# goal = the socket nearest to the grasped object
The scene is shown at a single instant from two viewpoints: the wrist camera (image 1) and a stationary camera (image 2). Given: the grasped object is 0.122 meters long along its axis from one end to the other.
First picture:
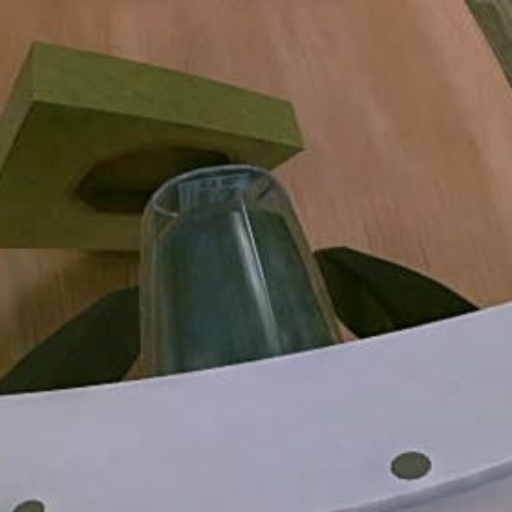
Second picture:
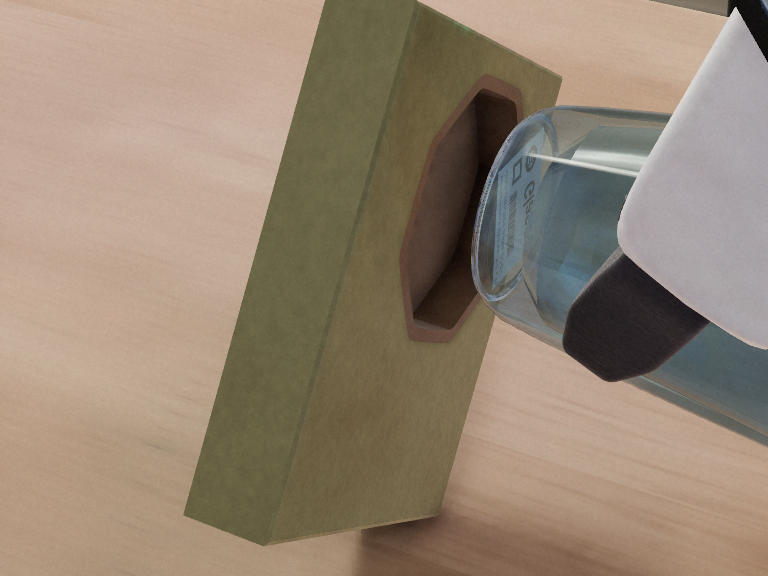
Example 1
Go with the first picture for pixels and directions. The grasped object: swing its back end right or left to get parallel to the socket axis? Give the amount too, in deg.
0°
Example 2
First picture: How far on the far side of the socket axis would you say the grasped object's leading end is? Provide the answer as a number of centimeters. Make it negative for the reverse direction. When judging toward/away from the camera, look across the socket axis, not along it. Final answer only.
0.95
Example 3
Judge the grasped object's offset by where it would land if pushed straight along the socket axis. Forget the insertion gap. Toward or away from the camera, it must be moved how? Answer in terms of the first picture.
Toward the camera
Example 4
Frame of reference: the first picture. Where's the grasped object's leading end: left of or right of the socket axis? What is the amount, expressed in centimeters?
Right, 1.99 cm
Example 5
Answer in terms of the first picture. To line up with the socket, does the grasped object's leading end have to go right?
No
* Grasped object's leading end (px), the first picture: [211, 191]
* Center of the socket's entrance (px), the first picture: [155, 184]
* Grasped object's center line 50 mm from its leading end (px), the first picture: [237, 321]
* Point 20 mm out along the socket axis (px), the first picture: [163, 236]
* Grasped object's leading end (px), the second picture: [512, 207]
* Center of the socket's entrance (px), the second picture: [466, 212]
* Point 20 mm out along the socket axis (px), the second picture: [545, 234]
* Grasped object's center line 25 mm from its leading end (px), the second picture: [608, 234]
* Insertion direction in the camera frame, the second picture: [-0.88, -0.27, 0.40]
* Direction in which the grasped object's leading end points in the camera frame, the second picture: [-0.88, -0.28, 0.39]
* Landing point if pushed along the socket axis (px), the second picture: [502, 204]
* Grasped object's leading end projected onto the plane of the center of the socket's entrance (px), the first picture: [210, 185]
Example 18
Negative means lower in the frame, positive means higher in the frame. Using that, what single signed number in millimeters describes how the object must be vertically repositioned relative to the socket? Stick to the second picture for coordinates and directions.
-4.2 mm
